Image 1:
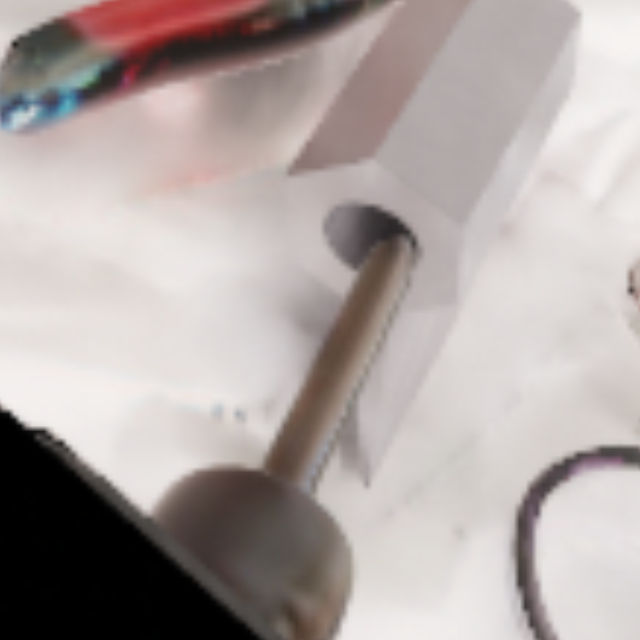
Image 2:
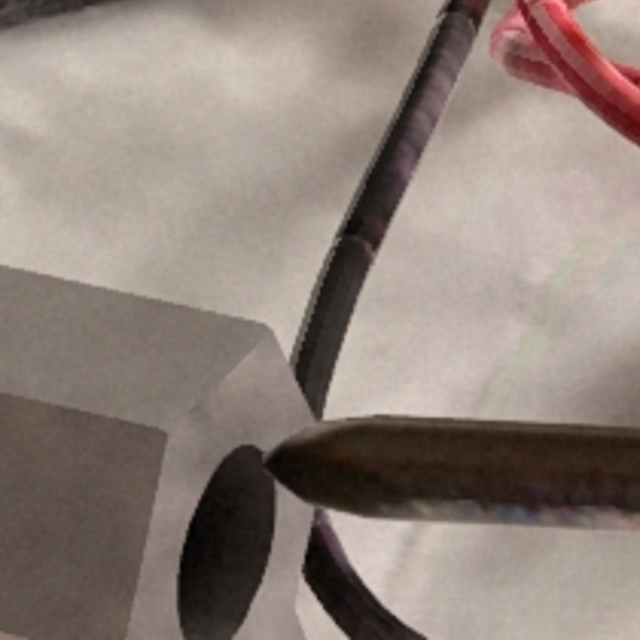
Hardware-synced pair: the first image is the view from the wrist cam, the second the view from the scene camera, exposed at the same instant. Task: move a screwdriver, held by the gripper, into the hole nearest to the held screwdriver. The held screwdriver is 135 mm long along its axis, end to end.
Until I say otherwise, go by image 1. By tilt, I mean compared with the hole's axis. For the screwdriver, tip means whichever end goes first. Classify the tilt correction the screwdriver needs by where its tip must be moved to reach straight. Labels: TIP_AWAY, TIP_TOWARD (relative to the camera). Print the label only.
TIP_TOWARD
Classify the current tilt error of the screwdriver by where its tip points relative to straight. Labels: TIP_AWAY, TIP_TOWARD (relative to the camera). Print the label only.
TIP_AWAY
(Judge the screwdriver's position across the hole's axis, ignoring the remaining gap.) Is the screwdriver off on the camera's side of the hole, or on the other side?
the camera's side
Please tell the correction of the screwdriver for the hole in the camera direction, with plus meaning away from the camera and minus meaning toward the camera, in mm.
+4.6 mm
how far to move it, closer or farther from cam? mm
farther, 4.6 mm
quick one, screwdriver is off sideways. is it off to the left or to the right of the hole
to the right
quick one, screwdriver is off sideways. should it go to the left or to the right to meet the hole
to the left
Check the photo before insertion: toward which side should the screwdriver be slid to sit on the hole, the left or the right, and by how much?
The left, 3.2 mm
